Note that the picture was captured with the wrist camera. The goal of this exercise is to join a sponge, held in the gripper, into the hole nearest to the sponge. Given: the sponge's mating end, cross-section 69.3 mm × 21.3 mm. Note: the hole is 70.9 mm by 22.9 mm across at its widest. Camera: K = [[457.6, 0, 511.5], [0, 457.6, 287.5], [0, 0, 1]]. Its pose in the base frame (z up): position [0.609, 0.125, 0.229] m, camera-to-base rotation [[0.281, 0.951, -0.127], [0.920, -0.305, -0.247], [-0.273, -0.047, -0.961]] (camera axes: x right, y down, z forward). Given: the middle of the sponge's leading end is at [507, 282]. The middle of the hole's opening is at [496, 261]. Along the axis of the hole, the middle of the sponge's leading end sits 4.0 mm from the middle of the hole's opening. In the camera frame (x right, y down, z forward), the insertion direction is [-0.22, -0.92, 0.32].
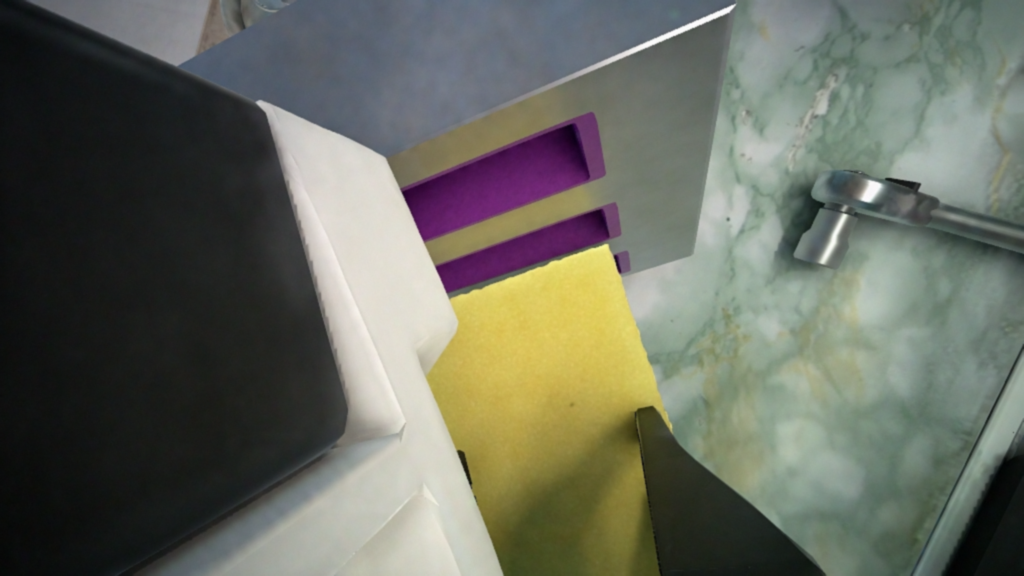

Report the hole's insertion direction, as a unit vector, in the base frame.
[-0.98, 0.00, -0.20]
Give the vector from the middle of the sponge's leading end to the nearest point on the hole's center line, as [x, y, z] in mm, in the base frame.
[-2.0, 0.5, 9.6]
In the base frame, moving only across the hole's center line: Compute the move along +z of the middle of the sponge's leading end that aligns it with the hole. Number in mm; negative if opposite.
9.6
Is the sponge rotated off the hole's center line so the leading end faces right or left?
Left
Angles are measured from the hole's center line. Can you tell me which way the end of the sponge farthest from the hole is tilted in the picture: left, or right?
Right
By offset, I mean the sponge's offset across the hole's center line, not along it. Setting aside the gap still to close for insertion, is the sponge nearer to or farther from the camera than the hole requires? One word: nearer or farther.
farther
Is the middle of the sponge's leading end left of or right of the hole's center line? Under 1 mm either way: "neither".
Right
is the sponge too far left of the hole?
no
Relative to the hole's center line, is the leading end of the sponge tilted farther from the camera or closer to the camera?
Closer
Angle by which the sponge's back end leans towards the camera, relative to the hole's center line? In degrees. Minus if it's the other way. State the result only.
-11
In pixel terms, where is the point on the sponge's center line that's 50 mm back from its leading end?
[553, 434]
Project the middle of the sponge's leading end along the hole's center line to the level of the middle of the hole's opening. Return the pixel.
[505, 271]
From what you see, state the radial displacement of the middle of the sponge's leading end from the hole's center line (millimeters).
9.8 mm
